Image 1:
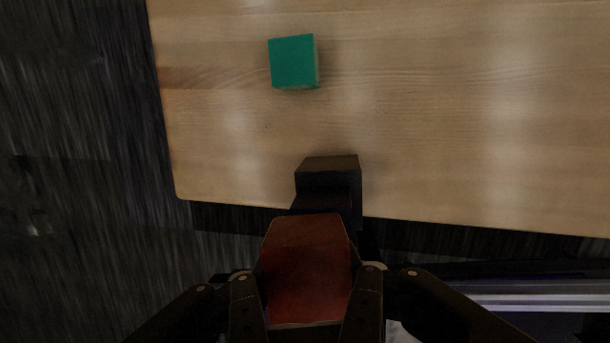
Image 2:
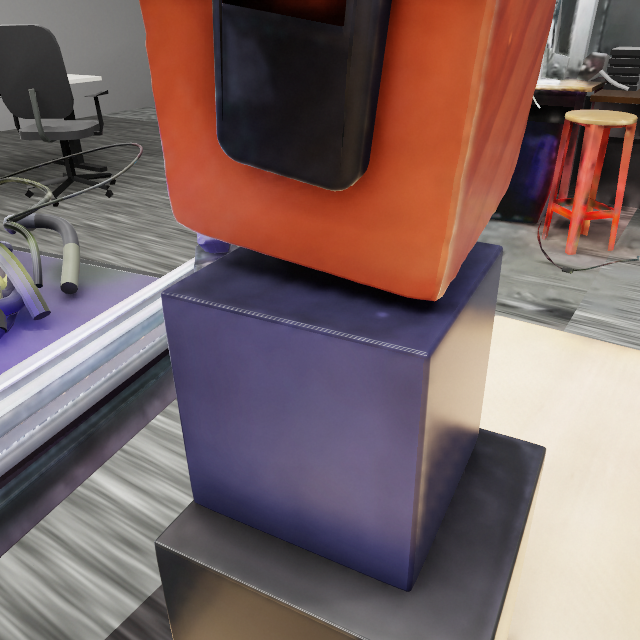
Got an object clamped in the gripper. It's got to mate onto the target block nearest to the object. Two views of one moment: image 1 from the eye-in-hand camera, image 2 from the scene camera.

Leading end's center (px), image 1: (308, 245)
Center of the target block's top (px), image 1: (321, 236)
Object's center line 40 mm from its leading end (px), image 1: (308, 277)
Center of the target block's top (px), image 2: (345, 265)
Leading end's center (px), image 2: (354, 204)
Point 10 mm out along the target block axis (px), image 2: (345, 214)
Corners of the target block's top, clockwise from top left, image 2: (158, 290), (298, 213), (505, 244), (426, 354)
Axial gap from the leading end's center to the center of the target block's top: 9 mm
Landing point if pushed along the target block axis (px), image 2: (354, 248)
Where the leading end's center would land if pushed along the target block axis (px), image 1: (310, 238)
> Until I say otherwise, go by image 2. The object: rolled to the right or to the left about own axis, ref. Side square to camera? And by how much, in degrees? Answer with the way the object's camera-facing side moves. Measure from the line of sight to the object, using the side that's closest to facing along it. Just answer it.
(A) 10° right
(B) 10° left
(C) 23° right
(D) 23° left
D
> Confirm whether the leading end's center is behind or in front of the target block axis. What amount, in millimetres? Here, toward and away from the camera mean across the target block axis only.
Behind, 9 mm
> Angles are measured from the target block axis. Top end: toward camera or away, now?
toward
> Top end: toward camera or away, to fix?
away
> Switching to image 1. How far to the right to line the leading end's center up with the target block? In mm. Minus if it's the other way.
8
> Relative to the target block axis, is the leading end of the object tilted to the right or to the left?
Left
